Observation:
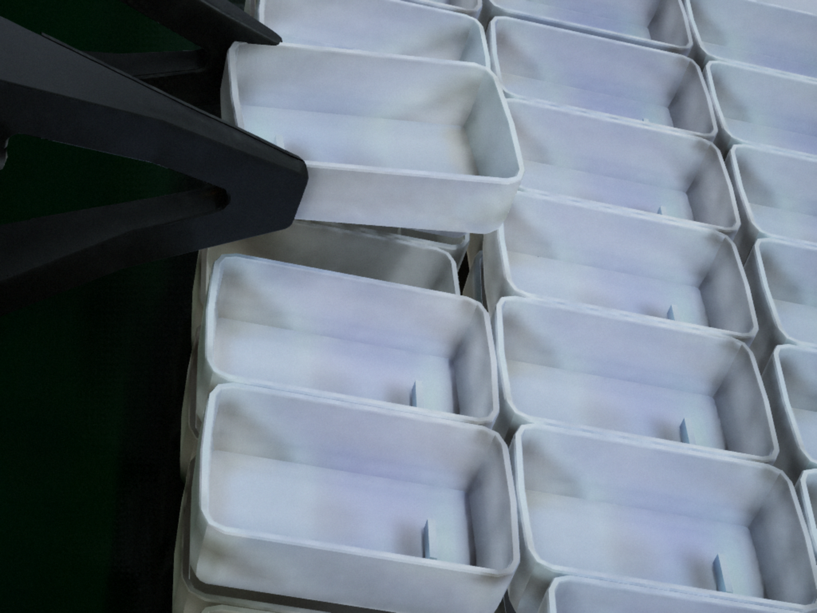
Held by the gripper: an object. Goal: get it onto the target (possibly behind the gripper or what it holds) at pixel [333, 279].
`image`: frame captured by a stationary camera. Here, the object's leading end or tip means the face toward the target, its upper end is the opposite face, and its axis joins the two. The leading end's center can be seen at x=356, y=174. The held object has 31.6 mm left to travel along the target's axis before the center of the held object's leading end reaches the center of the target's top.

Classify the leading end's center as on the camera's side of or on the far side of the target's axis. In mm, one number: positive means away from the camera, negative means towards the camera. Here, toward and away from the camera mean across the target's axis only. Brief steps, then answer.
Leading end at x=356, y=174, target at x=333, y=279
Gap along the axis ≈ 31.6 mm
Pushed straight on, it lands at x=322, y=288
Its miss has a component of 11.7 px towards the camera
Scale that way ≈ 2.76 px/mm
Offset = 11.7 / 2.76 = 4.2 mm
So: -4.2
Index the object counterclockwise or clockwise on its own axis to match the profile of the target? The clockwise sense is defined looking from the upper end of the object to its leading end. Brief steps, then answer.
Across its leading end, its midline runs from x=227, y=162 to x=481, y=184
Matched to the target, that would run from x=227, y=150 to x=483, y=196
So it's rolled about 8° counterclockwise
So: Clockwise
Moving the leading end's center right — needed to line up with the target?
Yes
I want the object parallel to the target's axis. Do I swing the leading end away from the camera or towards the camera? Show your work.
If it were straight, the object would be seen about 56° from end-on
It's seen about 51° from end-on
Its upper end leans 56 - 51 = 5° towards the camera, so its leading end points away from the camera
So: Towards
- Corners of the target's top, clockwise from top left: x=204, y=200, x=458, y=249, x=468, y=362, x=194, y=312
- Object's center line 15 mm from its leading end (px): x=373, y=118
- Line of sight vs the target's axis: 53 degrees
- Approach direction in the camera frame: [-0.26, 0.75, 0.61]
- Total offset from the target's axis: 4.6 mm
